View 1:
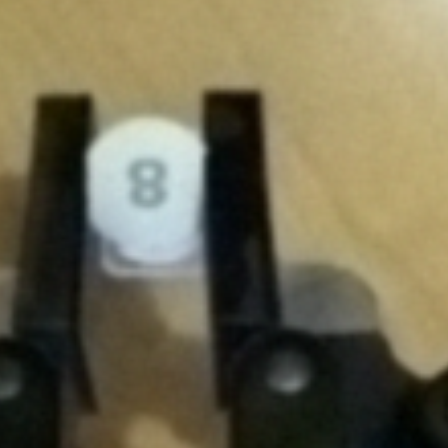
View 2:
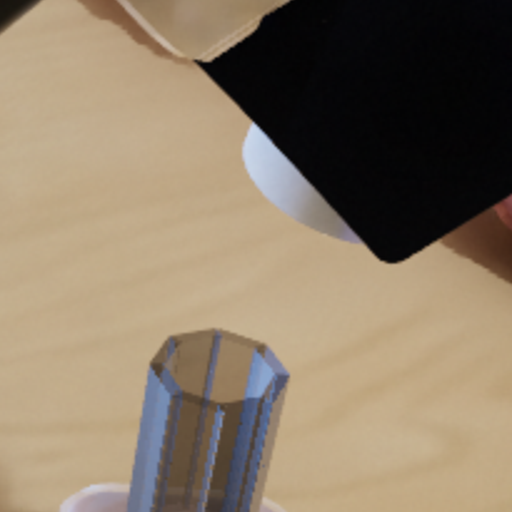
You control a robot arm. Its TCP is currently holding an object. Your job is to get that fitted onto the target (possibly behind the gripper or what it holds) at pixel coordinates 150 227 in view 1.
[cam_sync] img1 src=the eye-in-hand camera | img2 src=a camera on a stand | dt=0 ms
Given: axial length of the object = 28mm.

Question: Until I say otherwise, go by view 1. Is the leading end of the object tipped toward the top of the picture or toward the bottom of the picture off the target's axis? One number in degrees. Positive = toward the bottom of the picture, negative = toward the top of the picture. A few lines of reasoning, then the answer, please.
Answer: Leading end at x=155, y=204
20 mm back along its center line: x=150, y=190
If it were straight, that would be at x=140, y=222
The difference has a component of 32.2 px toward the top of the picture
At about 7.58 px/mm, that's 32.2 / 7.58 = 4.2 mm
Its back end leans asin(4.2 / 20) = 12° that way, so its leading end points toward the bottom of the picture
So: 12
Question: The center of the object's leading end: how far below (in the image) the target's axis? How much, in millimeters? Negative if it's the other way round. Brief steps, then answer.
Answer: Leading end at x=155, y=204, target at x=150, y=227
Gap along the axis ≈ 24.1 mm
Pushed straight on, it lands at x=170, y=187
Its miss has a component of 40.6 px toward the top of the picture
Scale that way ≈ 5.8 px/mm
Offset = 40.6 / 5.8 = 7.0 mm
So: -7.0
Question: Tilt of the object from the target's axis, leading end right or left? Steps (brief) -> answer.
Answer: Leading end at x=155, y=204
20 mm back along its center line: x=150, y=190
If it were straight, that would be at x=140, y=222
The difference has a component of 9.4 px right
At about 7.74 px/mm, that's 9.4 / 7.74 = 1.2 mm
Its back end leans asin(1.2 / 20) = 3° that way, so its leading end points left
So: left
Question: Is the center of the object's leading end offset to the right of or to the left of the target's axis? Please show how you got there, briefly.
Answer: Leading end at x=155, y=204, target at x=150, y=227
Gap along the axis ≈ 24.1 mm
Pushed straight on, it lands at x=170, y=187
Its miss has a component of 19.4 px right
Scale that way ≈ 5.93 px/mm
Offset = 19.4 / 5.93 = 3.3 mm
So: right
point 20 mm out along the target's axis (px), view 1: x=136, y=245
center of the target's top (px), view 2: x=219, y=369
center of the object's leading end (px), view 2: x=339, y=180
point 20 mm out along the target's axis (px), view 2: x=251, y=193
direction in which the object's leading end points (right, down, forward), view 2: [-0.23, 0.66, 0.72]
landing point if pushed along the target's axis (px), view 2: x=291, y=397
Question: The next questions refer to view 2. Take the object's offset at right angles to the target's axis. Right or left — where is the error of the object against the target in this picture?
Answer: Right
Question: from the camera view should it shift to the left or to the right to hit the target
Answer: to the left
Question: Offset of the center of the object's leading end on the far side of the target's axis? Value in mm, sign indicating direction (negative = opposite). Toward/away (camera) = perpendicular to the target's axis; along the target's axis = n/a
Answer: -2.5
